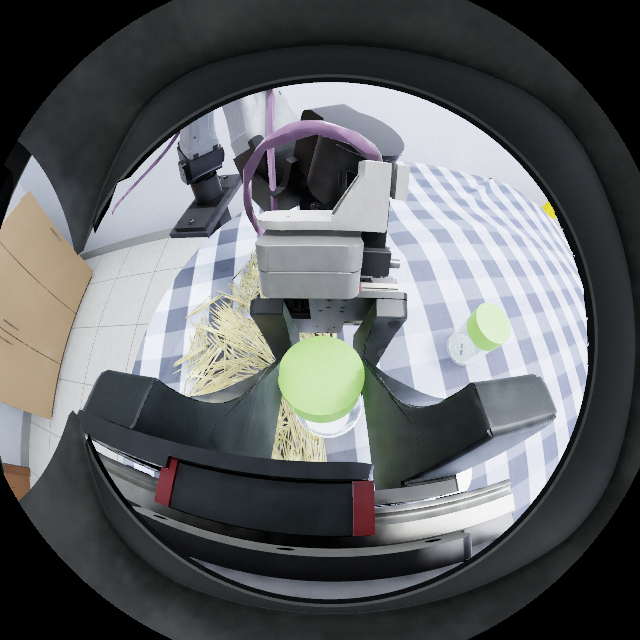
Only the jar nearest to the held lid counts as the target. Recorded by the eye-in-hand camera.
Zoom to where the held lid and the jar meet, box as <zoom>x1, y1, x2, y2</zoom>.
<zoom>240, 320, 410, 490</zoom>
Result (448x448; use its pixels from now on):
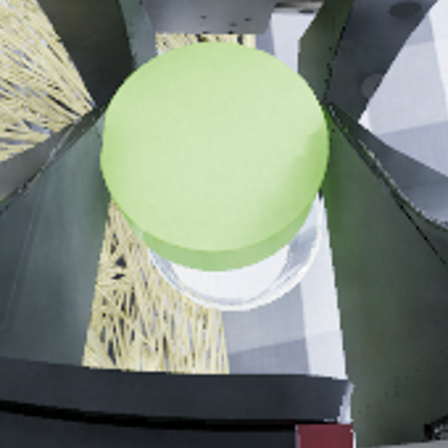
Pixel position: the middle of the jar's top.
x=232, y=214
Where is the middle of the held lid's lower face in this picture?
x=216, y=173
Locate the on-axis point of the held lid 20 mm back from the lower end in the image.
x=213, y=141
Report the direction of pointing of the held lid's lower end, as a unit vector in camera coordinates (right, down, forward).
[0.04, 0.58, 0.81]
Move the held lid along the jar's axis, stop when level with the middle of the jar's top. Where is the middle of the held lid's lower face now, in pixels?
x=215, y=181
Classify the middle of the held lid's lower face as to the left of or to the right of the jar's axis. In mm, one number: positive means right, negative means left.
-4.4
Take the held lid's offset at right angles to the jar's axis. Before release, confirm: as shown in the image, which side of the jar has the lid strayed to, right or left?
Left
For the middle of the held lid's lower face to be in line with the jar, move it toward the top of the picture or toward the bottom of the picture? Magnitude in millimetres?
down, 8.7 mm
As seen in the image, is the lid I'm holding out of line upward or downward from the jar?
upward
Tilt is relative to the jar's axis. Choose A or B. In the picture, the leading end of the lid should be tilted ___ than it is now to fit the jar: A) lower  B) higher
B
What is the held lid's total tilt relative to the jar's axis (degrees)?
8°
